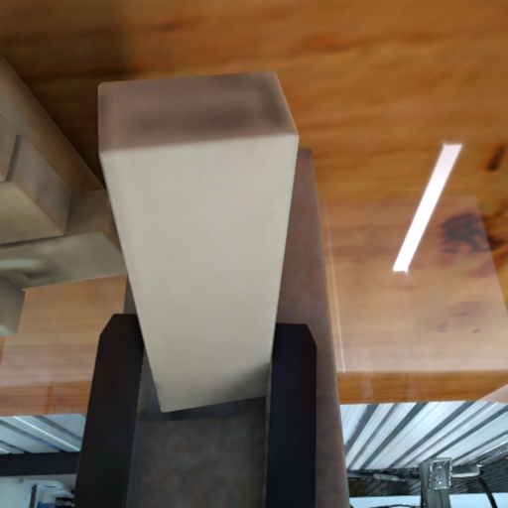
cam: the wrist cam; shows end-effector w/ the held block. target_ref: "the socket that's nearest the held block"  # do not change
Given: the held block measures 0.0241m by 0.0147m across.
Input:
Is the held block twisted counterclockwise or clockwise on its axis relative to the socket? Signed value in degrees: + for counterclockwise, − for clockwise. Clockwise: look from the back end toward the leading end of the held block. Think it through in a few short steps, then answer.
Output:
Across its leading end, its midline runs from [158, 383] to [260, 368]
Matched to the socket, that would run from [158, 375] to [261, 375]
So it's rolled about 10° counterclockwise
Answer: 10
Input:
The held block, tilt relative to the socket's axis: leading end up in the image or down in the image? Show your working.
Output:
Leading end at [210, 375]
50 mm back along its center line: [202, 236]
If it were straight, that would be at [130, 285]
The difference has a component of 48.9 px up in the image
At about 5.57 px/mm, that's 48.9 / 5.57 = 8.8 mm
Its back end leans asin(8.8 / 50) = 10° that way, so its leading end points down in the image
Answer: down
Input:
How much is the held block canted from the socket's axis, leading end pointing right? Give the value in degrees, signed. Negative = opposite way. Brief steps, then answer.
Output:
Leading end at [210, 375]
50 mm back along its center line: [202, 236]
If it were straight, that would be at [130, 285]
The difference has a component of 64.0 px right
At about 6.07 px/mm, that's 64.0 / 6.07 = 10.5 mm
Its back end leans asin(10.5 / 50) = 12° that way, so its leading end points left
Answer: -12
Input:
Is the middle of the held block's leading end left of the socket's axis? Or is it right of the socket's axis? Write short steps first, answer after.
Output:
Leading end at [210, 375], socket at [192, 385]
Gap along the axis ≈ 4.3 mm
Pushed straight in, it lands at [214, 380]
Its miss has a component of 22.4 px right
Scale that way ≈ 4.01 px/mm
Offset = 22.4 / 4.01 = 5.6 mm
Answer: right
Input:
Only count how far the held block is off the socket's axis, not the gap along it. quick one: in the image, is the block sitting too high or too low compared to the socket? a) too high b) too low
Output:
a
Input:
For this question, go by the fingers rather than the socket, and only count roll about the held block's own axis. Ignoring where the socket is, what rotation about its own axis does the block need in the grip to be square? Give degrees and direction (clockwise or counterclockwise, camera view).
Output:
10° clockwise
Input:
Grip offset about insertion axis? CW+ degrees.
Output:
-10°
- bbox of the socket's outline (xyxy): [139, 349, 243, 422]
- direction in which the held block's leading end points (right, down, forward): [-0.04, 0.63, 0.78]
